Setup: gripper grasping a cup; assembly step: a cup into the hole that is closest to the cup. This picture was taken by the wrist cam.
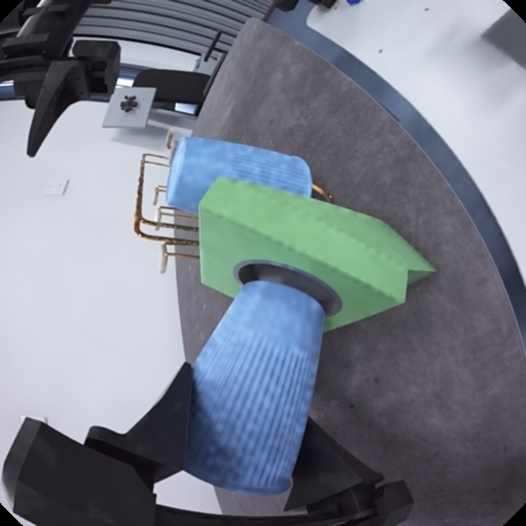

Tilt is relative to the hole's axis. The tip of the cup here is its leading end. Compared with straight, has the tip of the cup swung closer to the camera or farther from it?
farther
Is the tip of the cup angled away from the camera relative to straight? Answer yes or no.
yes
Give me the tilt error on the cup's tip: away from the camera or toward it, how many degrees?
Away from the camera, 3.3°
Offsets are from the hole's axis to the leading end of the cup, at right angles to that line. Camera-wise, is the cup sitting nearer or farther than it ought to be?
farther
